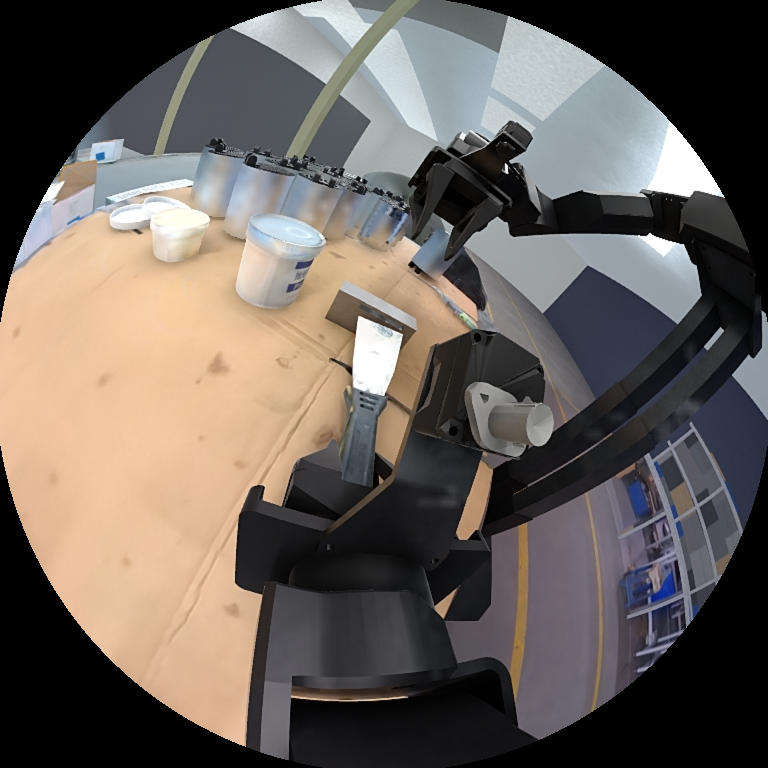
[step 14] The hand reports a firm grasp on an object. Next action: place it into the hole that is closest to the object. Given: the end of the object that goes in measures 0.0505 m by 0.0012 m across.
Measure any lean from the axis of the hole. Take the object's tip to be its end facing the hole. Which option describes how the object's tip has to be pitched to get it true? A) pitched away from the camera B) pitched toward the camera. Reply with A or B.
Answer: A
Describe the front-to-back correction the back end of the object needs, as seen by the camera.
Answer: Leaning toward the camera
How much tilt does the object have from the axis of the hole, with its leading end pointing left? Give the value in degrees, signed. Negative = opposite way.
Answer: -1
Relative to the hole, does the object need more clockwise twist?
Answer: Yes.
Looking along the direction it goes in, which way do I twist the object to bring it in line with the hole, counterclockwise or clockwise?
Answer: Twist it 6° clockwise.
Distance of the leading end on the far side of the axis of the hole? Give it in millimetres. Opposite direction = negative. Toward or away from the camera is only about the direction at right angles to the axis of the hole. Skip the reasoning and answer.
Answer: -1
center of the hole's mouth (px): (381, 317)
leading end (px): (380, 325)
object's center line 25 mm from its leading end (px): (377, 340)
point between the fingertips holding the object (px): (351, 453)
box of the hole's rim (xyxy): [358, 303, 404, 330]
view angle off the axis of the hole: 29°
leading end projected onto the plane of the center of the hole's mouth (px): (382, 317)
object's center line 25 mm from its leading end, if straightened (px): (378, 338)
